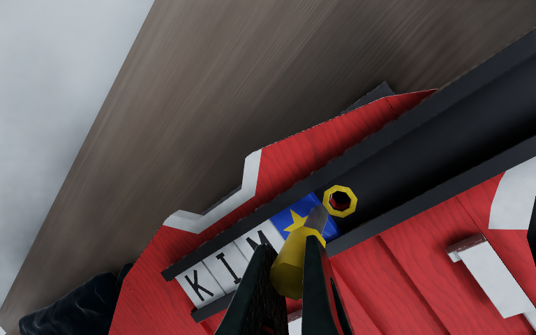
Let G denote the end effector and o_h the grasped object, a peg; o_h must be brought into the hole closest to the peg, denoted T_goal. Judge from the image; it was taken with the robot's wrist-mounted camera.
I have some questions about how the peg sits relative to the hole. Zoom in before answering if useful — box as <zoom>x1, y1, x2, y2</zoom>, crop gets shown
<zoom>270, 170, 370, 270</zoom>
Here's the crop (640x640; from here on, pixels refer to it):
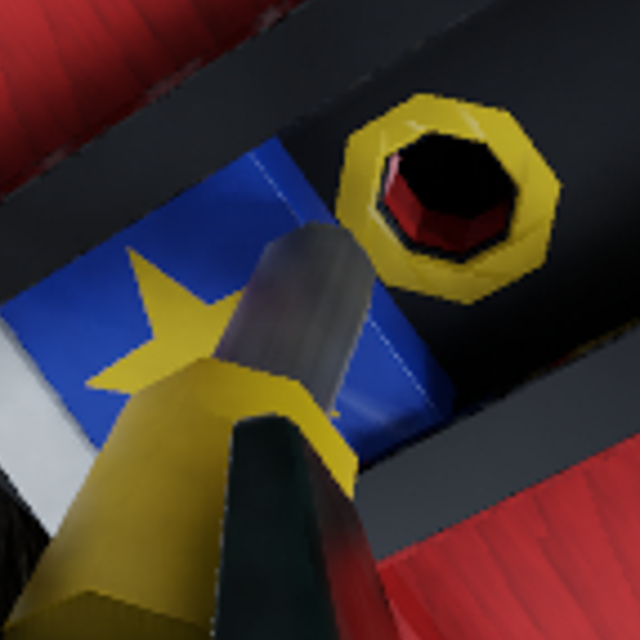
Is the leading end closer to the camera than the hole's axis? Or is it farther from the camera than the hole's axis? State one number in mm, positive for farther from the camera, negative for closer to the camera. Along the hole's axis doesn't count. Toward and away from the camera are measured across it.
4.7
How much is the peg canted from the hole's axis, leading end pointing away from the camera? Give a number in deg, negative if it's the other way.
-6
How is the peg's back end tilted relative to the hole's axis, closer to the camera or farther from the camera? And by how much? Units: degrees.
6° farther
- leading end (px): (325, 260)
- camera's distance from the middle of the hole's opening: 17.2 cm
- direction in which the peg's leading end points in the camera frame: [0.36, -0.34, 0.87]
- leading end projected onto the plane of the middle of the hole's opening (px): (347, 213)
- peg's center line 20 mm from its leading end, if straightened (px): (276, 362)
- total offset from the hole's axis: 8.6 mm
